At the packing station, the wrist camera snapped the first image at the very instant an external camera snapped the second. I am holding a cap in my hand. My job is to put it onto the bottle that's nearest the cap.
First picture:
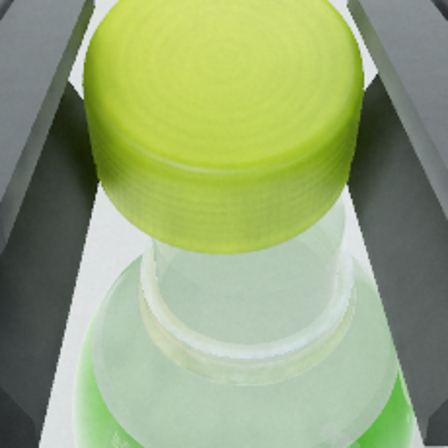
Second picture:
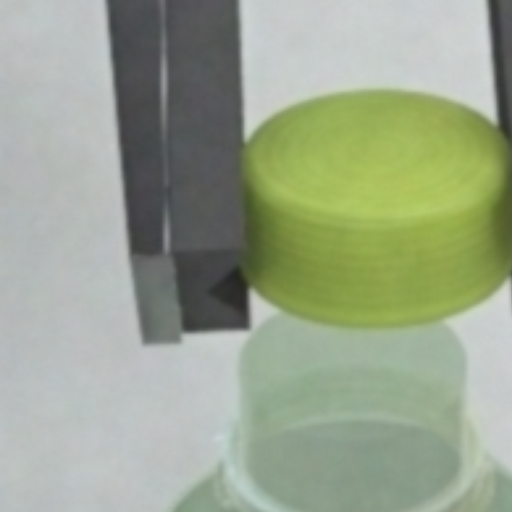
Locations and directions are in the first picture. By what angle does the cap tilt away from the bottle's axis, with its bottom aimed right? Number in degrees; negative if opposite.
0

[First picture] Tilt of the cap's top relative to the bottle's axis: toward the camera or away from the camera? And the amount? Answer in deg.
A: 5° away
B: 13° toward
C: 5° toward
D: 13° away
C

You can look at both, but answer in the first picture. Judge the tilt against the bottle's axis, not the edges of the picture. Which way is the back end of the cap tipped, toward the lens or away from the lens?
Toward the lens

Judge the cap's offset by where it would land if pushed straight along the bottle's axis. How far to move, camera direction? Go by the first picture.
1.7 mm away from the camera.

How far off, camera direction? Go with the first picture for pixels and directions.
1.7 mm too close to the camera.

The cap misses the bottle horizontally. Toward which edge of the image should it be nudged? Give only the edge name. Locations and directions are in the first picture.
right
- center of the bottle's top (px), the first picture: (247, 214)
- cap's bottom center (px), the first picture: (223, 143)
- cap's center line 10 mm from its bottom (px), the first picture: (223, 81)
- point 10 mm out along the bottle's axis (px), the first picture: (248, 158)
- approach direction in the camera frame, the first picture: [0.01, 0.45, 0.89]
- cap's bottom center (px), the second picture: (377, 252)
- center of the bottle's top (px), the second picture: (352, 364)
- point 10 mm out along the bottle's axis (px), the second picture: (351, 293)
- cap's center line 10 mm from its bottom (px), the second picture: (376, 173)
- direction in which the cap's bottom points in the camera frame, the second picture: [0.01, 0.89, 0.47]
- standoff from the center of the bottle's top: 14.2 mm
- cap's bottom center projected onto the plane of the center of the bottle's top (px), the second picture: (379, 354)
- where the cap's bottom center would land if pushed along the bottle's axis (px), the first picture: (224, 224)
